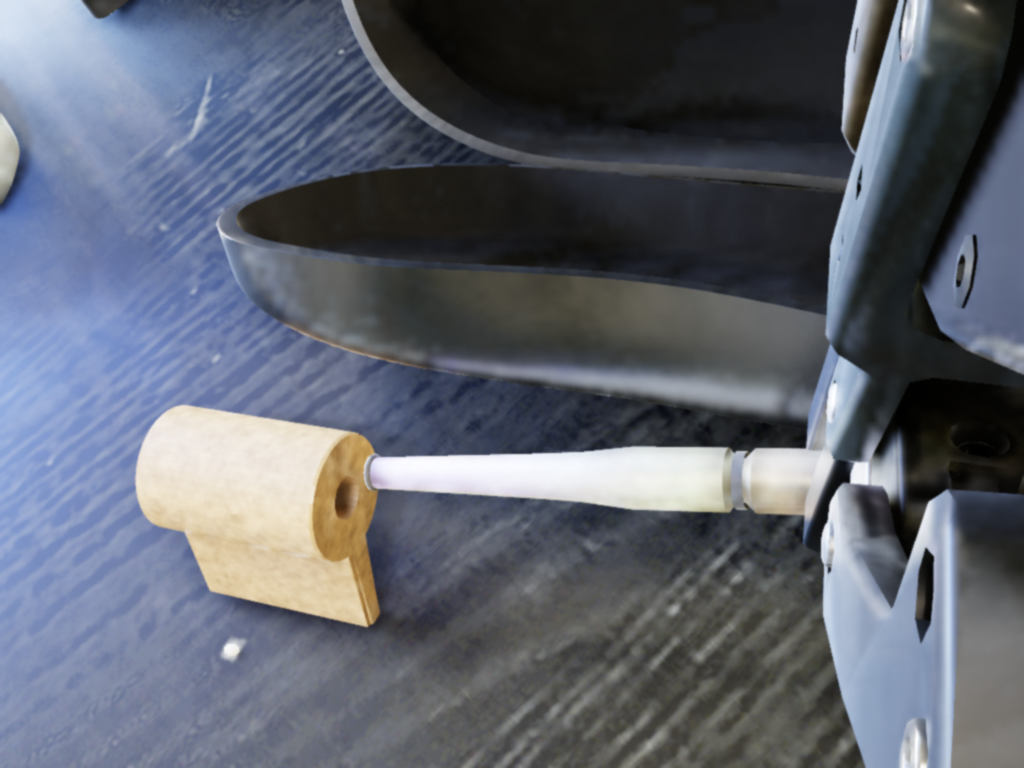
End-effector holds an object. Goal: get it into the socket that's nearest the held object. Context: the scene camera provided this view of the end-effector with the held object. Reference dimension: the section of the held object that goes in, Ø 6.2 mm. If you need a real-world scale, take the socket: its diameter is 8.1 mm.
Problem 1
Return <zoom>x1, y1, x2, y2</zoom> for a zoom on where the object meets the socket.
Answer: <zoom>180, 280, 520, 620</zoom>
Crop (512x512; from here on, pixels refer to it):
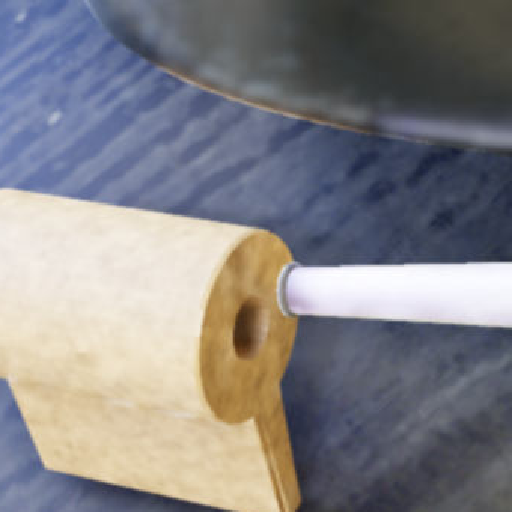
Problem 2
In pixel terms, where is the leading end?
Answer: (289, 289)
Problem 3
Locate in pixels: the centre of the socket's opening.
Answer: (251, 327)
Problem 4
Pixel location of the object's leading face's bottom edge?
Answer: (287, 318)
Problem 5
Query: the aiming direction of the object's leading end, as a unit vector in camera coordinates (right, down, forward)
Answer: [-0.93, 0.01, 0.37]
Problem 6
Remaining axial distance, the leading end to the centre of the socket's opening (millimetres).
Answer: 10 mm
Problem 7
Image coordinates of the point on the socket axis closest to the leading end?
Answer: (327, 341)
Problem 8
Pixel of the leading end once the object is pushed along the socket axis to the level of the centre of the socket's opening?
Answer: (210, 276)
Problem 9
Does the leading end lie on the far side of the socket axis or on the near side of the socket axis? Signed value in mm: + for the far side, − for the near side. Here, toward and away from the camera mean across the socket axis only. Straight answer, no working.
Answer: -11
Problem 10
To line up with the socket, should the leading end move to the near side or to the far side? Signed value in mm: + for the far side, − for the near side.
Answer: 11
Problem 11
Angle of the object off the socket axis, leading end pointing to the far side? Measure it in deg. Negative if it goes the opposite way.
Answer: 1
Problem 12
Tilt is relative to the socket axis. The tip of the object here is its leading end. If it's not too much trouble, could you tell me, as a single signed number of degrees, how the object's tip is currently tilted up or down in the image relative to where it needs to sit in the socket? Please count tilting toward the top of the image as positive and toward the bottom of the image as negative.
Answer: -7°
